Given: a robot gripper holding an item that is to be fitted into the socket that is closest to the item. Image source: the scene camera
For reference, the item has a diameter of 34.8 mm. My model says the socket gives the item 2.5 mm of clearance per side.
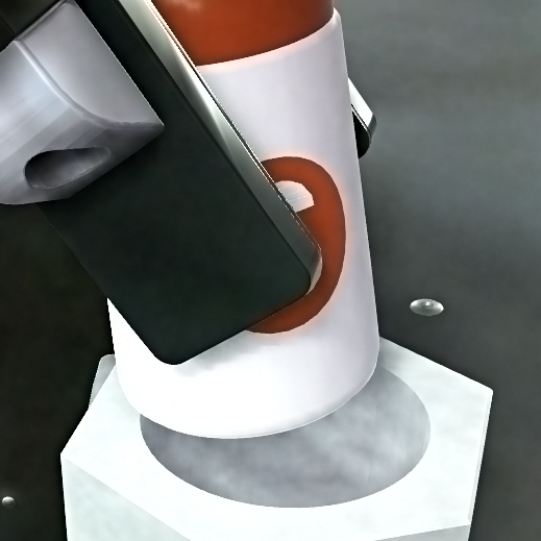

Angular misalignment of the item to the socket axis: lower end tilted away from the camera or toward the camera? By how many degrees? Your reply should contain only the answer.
2° toward

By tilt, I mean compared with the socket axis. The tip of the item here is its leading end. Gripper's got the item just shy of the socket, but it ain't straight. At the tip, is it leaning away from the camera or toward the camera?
Toward

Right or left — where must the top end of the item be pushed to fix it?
It must be pushed to the right.

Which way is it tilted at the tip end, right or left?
right

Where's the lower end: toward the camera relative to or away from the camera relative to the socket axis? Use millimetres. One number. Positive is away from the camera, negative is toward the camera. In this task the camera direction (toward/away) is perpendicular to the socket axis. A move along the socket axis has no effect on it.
0.4

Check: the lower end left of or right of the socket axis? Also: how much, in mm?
5.0 mm left

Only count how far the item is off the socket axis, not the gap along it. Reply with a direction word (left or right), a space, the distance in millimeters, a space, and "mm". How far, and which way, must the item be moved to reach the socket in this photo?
right 5.0 mm
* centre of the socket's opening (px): (284, 418)
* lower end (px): (249, 376)
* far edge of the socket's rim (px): (286, 343)
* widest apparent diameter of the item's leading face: 249 px
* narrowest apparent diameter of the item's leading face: 126 px
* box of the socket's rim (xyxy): [139, 342, 430, 508]
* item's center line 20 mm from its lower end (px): (232, 237)
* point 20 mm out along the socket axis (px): (292, 287)
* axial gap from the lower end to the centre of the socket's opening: 6.3 mm
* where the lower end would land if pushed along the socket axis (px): (248, 414)
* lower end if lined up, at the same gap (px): (286, 379)
